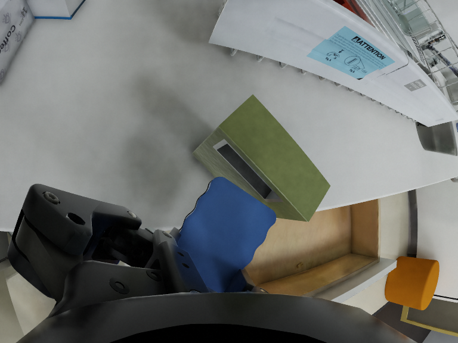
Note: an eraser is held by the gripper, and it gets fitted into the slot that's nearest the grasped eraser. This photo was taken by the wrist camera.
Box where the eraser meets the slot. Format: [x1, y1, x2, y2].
[120, 130, 310, 320]
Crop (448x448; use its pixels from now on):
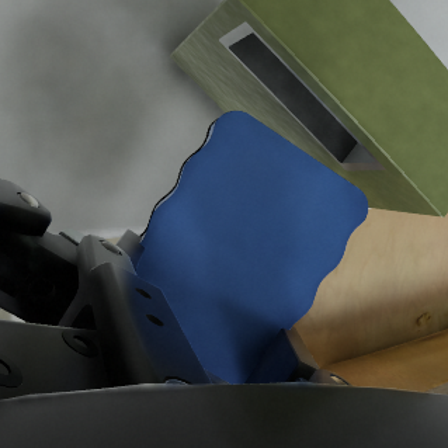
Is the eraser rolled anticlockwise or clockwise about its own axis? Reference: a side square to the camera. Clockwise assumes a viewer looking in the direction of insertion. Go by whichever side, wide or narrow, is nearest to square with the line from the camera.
Clockwise
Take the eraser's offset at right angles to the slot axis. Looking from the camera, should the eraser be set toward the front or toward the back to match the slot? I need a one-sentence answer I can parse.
It should be set toward the front.
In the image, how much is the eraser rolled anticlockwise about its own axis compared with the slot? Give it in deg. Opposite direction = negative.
9
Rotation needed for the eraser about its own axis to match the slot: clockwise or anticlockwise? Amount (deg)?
Clockwise, 9°
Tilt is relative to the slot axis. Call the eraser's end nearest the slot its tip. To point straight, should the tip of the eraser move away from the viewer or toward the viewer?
away
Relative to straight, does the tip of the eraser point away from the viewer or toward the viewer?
toward
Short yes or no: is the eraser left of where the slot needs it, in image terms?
No
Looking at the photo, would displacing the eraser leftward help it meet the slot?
Yes
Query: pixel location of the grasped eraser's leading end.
(297, 152)
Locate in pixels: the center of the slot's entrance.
(301, 103)
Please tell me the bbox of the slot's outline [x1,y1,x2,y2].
[227, 30, 377, 163]
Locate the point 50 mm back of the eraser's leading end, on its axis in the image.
(206, 291)
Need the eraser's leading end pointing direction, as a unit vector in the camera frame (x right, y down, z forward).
[0.54, -0.81, 0.20]
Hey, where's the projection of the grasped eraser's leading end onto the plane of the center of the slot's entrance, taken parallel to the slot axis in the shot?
(318, 126)
